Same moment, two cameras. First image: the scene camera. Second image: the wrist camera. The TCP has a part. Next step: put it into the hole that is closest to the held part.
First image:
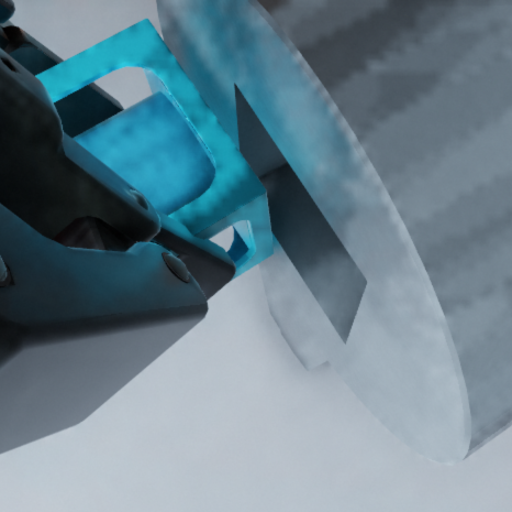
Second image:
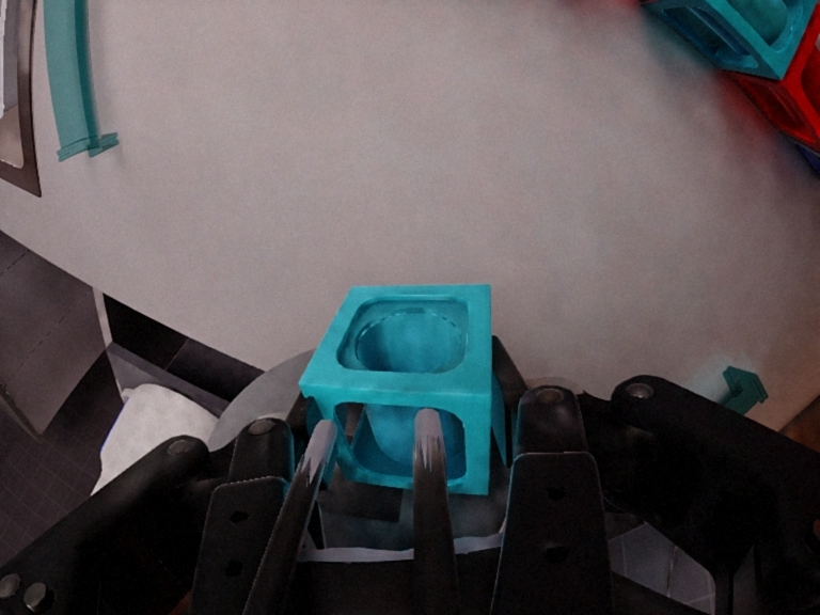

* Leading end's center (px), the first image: (217, 147)
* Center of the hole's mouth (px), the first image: (295, 226)
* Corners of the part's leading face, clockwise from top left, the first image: (147, 16), (267, 187), (275, 253), (180, 116)
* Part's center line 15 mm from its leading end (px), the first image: (159, 180)
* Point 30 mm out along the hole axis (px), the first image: (168, 297)
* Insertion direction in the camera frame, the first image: [0.82, -0.49, 0.30]
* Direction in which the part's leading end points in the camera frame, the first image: [0.81, -0.53, 0.24]
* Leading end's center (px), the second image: (424, 432)
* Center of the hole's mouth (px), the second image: (342, 451)
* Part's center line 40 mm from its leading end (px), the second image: (407, 342)
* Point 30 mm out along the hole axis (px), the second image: (315, 399)
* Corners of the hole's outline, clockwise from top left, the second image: (301, 396), (415, 400), (398, 522), (263, 502)
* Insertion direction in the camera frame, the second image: [0.12, 0.79, 0.61]
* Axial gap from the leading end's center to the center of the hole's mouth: 2.8 mm
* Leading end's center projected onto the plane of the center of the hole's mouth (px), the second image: (425, 437)
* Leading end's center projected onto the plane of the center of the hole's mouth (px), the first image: (228, 141)

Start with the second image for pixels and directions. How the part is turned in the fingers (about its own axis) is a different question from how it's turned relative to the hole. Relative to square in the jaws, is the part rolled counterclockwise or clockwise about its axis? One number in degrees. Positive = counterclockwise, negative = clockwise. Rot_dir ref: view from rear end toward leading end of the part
-12

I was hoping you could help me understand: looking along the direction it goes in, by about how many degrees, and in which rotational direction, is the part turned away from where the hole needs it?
3° clockwise

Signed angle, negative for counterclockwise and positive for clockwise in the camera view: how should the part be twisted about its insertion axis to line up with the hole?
-3°

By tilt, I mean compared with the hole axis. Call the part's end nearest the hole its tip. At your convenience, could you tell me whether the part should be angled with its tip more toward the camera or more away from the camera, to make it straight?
Away

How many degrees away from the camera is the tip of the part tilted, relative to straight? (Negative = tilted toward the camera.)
-4°
